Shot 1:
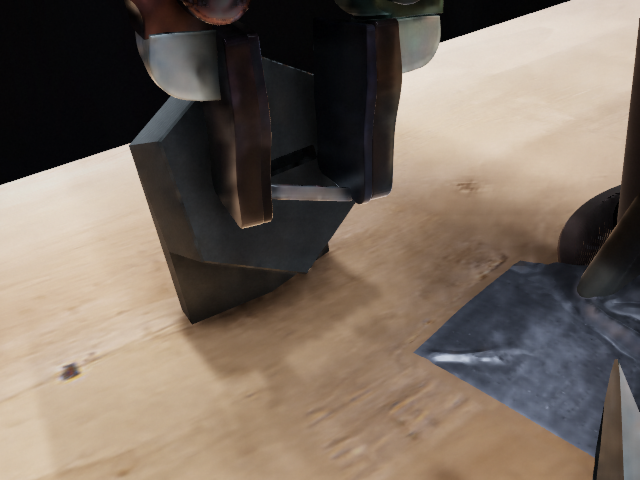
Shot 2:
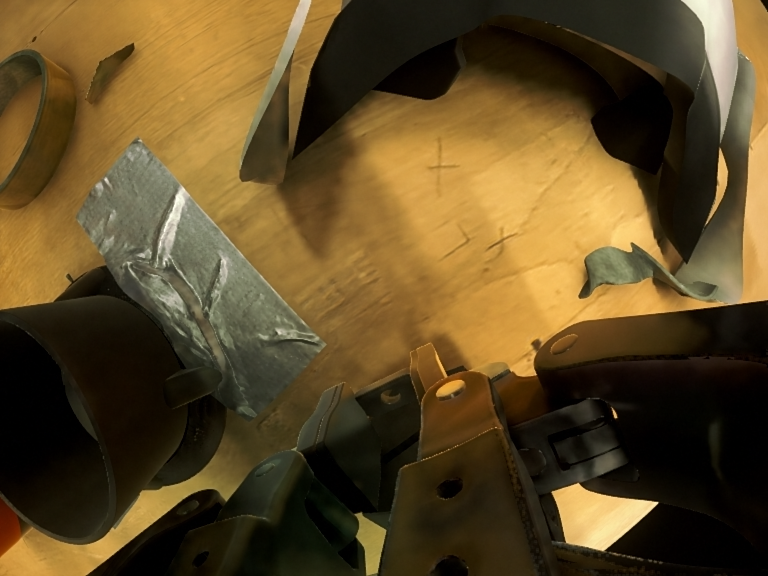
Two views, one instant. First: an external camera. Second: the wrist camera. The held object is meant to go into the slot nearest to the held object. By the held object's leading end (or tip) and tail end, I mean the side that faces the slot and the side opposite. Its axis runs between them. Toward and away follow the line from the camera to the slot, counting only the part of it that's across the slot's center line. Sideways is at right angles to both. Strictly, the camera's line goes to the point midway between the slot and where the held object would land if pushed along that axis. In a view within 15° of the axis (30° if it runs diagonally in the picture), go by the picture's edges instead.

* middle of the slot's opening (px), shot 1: (274,167)
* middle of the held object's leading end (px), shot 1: (290,191)
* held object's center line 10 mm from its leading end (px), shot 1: (315,193)
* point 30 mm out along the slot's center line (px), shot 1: (349,165)
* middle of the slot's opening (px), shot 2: (416,437)
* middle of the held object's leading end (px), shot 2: (401,403)
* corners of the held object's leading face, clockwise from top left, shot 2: (372,412), (433,385), (433,393), (371,420)
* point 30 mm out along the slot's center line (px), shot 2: (351,374)
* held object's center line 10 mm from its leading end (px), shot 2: (380,382)
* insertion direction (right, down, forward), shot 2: [0.58, 0.72, 0.37]
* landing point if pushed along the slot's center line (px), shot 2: (419,422)
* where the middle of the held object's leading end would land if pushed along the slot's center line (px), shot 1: (269,190)

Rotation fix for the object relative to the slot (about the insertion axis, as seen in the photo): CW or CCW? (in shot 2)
CCW

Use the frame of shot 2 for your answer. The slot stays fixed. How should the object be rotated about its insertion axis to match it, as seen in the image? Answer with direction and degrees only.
counterclockwise 22 degrees

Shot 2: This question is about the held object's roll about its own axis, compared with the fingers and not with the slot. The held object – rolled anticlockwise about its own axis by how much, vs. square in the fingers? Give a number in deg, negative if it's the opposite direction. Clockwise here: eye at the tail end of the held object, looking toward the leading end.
-13

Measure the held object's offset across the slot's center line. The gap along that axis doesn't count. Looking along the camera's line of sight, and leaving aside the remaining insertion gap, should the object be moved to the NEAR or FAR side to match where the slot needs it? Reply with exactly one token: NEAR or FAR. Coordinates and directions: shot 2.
NEAR

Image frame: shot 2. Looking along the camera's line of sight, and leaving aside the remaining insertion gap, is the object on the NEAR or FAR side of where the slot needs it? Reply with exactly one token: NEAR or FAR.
FAR

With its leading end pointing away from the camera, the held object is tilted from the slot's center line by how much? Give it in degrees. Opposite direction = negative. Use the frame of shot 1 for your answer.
-1

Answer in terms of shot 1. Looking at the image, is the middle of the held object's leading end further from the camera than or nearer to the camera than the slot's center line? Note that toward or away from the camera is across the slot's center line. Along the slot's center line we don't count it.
nearer

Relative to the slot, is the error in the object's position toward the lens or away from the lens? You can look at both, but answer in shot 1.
Toward the lens
